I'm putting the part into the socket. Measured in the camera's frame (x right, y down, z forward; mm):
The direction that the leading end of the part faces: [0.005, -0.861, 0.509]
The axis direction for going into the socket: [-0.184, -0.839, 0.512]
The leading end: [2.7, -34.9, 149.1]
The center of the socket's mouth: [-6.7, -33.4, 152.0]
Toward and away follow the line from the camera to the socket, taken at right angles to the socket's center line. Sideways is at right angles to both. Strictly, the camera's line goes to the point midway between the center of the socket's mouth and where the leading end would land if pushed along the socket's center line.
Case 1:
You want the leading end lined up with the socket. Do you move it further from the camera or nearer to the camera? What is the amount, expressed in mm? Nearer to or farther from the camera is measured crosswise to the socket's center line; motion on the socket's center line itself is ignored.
further, 2 mm
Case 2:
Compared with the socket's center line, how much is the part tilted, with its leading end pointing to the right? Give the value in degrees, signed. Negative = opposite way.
11
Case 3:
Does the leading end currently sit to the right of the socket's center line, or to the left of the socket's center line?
right
